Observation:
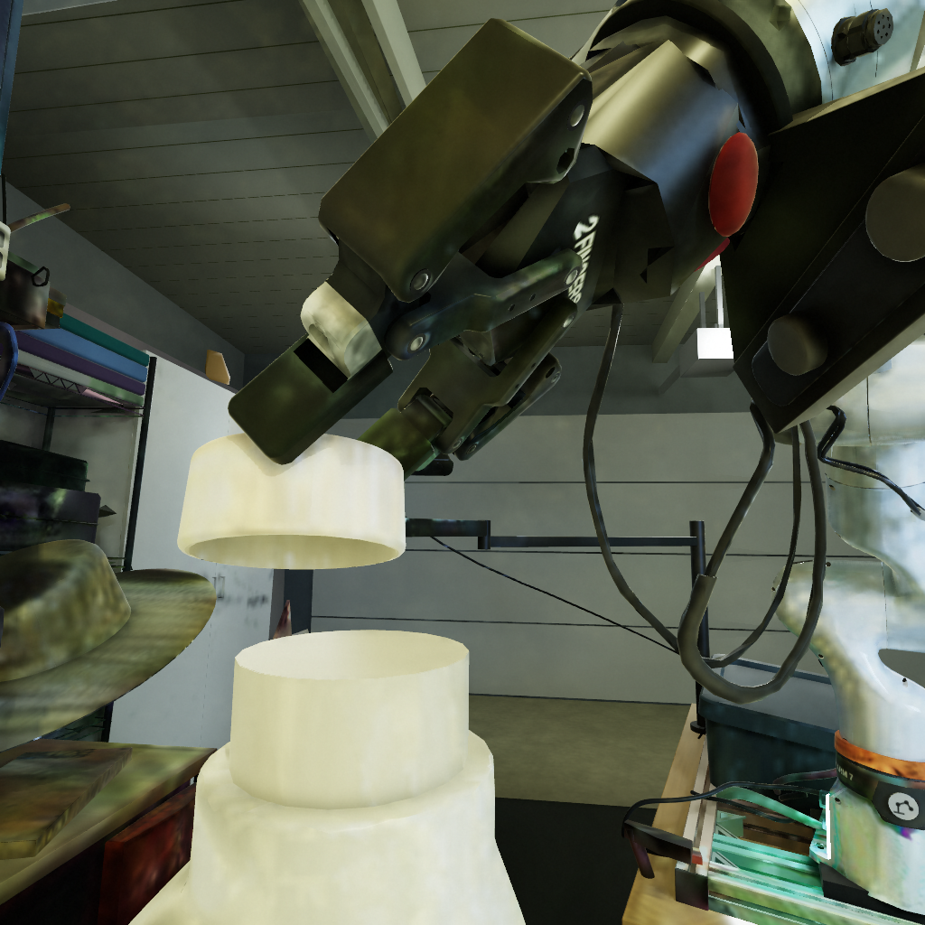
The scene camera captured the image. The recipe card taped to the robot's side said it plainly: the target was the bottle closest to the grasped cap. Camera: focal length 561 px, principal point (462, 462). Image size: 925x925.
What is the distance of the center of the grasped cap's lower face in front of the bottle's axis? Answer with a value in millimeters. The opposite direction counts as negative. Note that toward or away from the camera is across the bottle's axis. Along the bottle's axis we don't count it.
-24.0

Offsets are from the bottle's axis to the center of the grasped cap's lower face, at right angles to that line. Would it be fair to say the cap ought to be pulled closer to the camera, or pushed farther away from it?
pulled

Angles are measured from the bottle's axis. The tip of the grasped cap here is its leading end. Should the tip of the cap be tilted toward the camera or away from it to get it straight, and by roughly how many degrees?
Away from the camera, 12°

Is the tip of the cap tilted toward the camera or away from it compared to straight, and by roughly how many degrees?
Toward the camera, 12°

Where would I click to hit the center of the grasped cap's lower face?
(297, 554)

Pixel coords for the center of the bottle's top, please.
(356, 649)

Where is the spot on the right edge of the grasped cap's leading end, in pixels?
(404, 555)

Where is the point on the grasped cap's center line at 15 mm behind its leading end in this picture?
(300, 503)

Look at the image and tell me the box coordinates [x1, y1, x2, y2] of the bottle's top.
[236, 629, 467, 680]

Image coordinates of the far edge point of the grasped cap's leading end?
(300, 570)

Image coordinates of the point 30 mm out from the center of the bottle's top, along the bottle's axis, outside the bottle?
(359, 527)

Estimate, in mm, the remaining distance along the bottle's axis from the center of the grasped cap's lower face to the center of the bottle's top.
22.0 mm

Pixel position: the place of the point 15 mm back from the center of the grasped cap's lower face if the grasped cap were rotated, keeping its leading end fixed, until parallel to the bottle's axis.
(299, 502)

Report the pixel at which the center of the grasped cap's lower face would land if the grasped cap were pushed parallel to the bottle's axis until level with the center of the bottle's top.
(293, 634)

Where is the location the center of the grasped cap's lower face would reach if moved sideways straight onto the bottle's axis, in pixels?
(359, 559)
